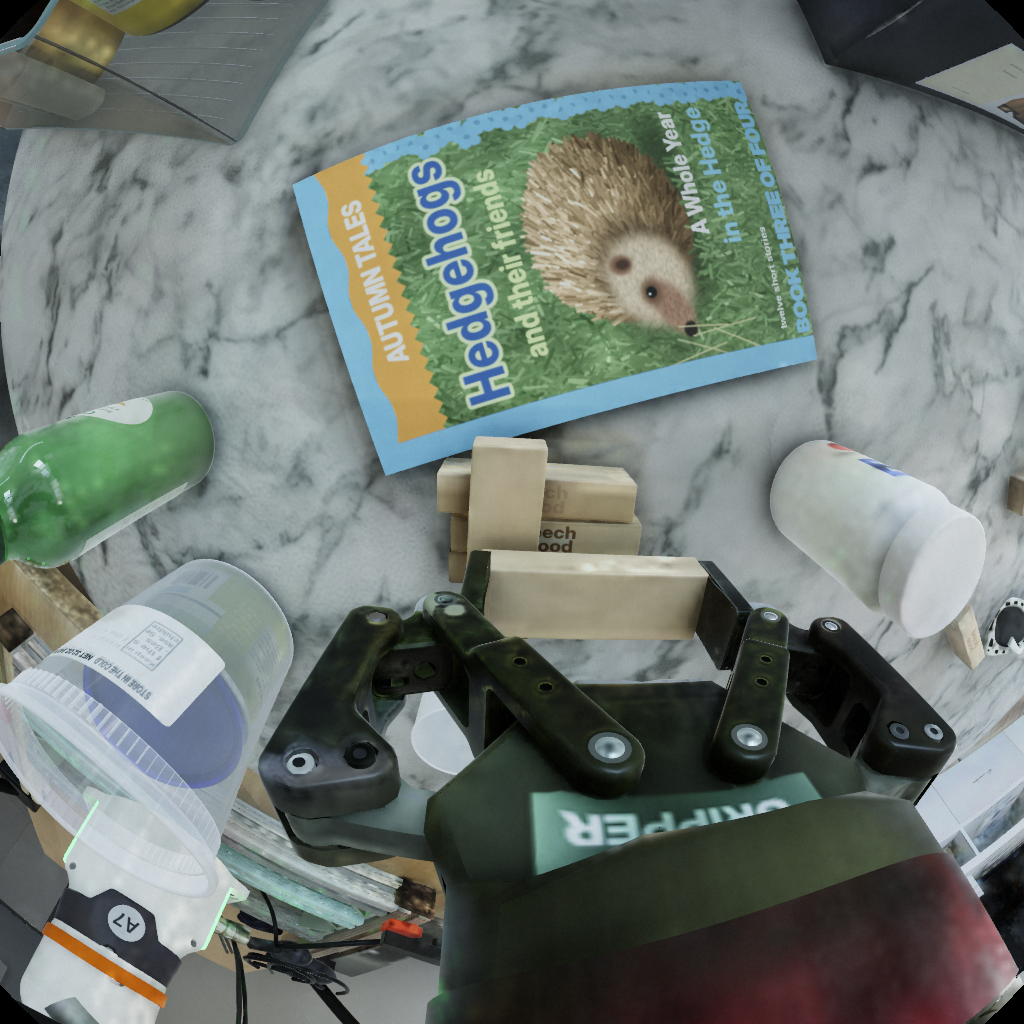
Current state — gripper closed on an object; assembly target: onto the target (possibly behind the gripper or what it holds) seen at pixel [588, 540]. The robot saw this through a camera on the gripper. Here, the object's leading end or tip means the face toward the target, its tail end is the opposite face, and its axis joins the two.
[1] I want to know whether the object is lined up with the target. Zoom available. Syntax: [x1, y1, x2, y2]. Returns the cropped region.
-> [420, 350, 720, 650]
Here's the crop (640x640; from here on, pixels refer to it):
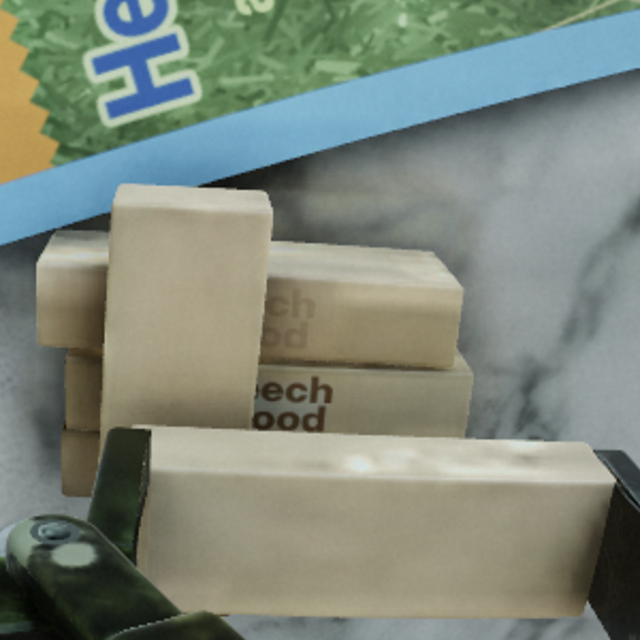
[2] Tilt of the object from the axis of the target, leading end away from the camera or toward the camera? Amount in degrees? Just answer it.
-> Away, 1.0 degrees
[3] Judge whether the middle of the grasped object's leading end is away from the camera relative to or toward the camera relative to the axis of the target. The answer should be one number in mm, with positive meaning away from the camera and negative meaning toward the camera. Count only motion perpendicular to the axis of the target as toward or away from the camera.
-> 6
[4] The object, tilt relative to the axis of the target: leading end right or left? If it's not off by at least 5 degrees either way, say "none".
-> none
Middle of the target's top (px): (360, 406)
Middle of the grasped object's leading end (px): (358, 503)
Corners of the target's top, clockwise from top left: (247, 363), (476, 372), (465, 446), (242, 439)
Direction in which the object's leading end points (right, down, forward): [0.01, -0.33, 0.94]
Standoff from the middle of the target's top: 23 mm
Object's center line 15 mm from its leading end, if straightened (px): (372, 551)
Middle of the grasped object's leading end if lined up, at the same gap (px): (381, 464)
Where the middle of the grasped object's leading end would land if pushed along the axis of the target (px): (340, 441)
